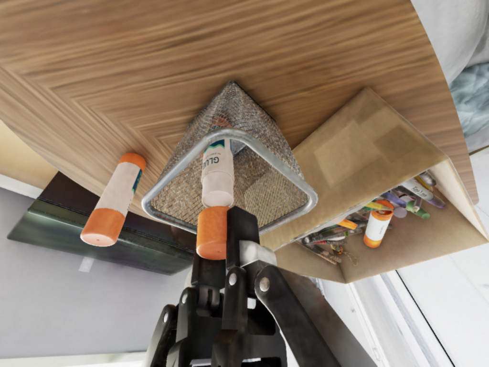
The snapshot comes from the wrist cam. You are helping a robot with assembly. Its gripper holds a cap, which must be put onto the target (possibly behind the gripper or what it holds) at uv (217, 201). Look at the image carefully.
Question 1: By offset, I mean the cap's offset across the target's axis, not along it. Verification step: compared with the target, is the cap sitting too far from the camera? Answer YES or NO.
NO
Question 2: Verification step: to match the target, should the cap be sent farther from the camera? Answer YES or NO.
YES
